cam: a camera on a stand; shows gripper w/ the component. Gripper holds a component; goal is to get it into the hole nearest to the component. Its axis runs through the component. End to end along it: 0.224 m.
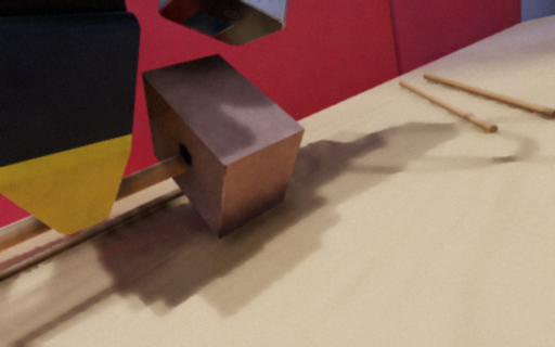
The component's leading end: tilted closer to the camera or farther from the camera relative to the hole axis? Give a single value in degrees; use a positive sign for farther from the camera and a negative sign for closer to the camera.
1

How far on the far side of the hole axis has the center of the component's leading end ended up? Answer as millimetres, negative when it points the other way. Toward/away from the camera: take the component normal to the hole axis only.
2.6

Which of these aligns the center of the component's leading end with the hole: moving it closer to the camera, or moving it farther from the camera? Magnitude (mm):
2.6 mm closer

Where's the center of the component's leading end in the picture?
(182, 162)

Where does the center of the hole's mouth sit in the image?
(185, 154)

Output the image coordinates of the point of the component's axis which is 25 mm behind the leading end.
(123, 187)

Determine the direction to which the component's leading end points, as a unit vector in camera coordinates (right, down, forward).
[0.74, -0.40, 0.54]

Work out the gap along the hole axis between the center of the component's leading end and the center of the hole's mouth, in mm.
1.7

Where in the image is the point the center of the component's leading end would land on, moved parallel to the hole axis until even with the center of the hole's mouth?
(186, 161)

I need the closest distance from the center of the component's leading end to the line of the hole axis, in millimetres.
3.7
